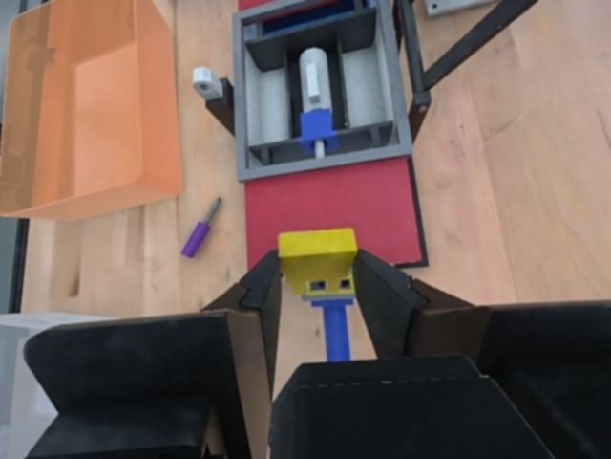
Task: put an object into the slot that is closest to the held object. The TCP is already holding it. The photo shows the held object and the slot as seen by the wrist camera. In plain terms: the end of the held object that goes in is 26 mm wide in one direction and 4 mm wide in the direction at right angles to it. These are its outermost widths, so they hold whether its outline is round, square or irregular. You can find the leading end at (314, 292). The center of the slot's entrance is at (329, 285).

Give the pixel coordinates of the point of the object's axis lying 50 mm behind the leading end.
(316, 254)

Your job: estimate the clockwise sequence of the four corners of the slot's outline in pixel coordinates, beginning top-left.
(309, 281), (350, 279), (351, 288), (310, 291)

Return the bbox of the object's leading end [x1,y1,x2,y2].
[293, 288, 335, 296]

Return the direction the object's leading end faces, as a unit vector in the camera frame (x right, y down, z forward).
[0.02, 0.53, 0.85]

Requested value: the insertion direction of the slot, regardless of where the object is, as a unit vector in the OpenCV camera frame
[0.21, 0.15, 0.97]

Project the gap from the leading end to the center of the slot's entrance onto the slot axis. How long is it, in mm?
Unclear when looking along the axis: probably 23 to 42 mm. A look from the side would settle it.

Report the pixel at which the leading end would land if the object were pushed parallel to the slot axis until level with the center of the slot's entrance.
(321, 288)

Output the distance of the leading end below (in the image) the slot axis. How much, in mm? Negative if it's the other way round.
2

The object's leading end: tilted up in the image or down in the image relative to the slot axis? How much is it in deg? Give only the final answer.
Down, 23 degrees

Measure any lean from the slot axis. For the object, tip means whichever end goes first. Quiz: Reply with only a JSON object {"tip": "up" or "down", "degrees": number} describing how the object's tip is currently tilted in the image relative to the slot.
{"tip": "down", "degrees": 23}

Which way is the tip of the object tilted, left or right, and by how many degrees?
Left, 10 degrees

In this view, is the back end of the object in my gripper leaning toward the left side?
No

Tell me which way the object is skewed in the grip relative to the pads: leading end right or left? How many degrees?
Right, 1 degree

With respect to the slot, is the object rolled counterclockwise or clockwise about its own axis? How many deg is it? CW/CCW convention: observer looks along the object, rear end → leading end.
Counterclockwise, 3 degrees

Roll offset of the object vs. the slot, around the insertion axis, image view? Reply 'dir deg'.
ccw 3
